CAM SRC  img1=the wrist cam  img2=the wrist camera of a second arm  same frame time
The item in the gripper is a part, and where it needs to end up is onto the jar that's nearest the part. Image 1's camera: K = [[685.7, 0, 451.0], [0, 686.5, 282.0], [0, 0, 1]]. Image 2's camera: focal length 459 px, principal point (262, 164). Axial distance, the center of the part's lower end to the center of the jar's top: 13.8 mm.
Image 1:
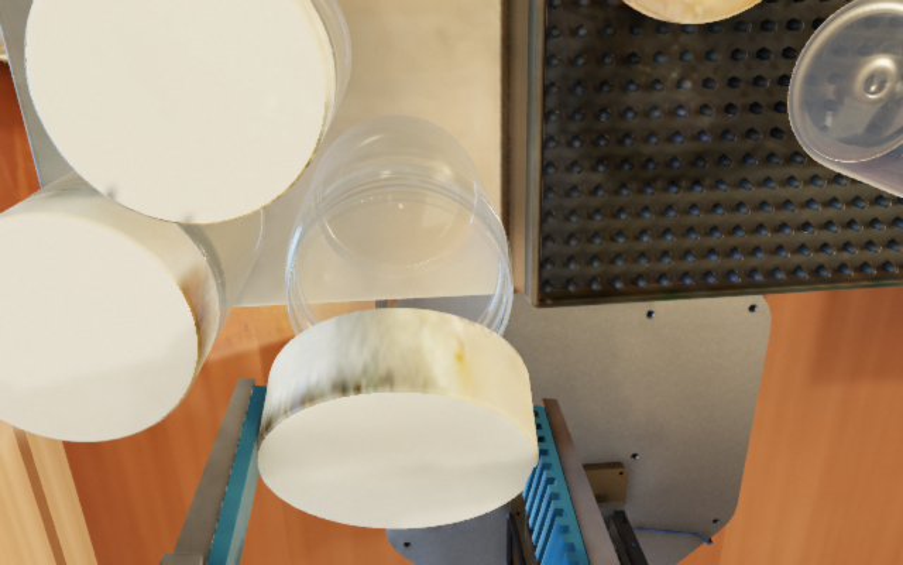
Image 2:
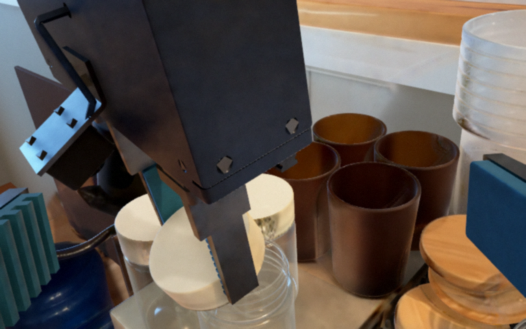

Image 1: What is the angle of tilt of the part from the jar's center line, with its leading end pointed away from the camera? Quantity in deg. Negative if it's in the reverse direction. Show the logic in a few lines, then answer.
Leading end at (400, 391)
20 mm back along its center line: (398, 468)
If it were straight, that would be at (401, 442)
The difference has a component of 30.9 px away from the camera
At about 3.83 px/mm, that's 30.9 / 3.83 = 8.1 mm
Its rear end leans asin(8.1 / 20) = 24° that way, so its leading end points toward the camera
So: -24

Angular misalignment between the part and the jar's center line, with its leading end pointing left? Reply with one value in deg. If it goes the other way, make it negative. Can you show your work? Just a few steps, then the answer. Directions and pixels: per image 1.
Leading end at (400, 391)
20 mm back along its center line: (398, 468)
If it were straight, that would be at (401, 442)
The difference has a component of 4.1 px left
At about 4.68 px/mm, that's 4.1 / 4.68 = 0.9 mm
Its rear end leans asin(0.9 / 20) = 3° that way, so its leading end points right
So: -3

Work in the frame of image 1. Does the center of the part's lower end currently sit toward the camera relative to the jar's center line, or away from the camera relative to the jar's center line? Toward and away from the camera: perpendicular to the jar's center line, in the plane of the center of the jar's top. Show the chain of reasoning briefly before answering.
Image 1: leading end at (400, 391), jar at (400, 302)
Image 2: leading end at (215, 259), jar at (240, 262)
Let g be the gap along the axis, d the offset away from image 1's camera, and s the offset to the right in image 1
s ≈ -0.7 mm
In image 1 it looks 21.2 mm out along the axis: 0.42 g + 0.91 d = 21.2
In image 2 it looks 3.8 mm out along the axis: 0.75 g - 0.4 d - 0.53 s = 3.8
Solving: g = 13.6 mm, d = 17.0 mm
So: Away

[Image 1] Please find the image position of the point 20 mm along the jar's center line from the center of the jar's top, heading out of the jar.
(402, 340)

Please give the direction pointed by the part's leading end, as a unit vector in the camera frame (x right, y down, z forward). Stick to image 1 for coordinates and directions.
[-0.03, -0.73, 0.68]

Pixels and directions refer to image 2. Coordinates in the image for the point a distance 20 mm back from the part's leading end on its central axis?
(198, 240)

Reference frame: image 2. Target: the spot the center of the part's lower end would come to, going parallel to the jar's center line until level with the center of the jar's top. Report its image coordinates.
(218, 277)

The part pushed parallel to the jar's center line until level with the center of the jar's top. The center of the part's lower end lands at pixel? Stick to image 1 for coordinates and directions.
(399, 362)

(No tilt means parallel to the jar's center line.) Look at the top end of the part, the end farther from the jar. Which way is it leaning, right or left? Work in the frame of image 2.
Left
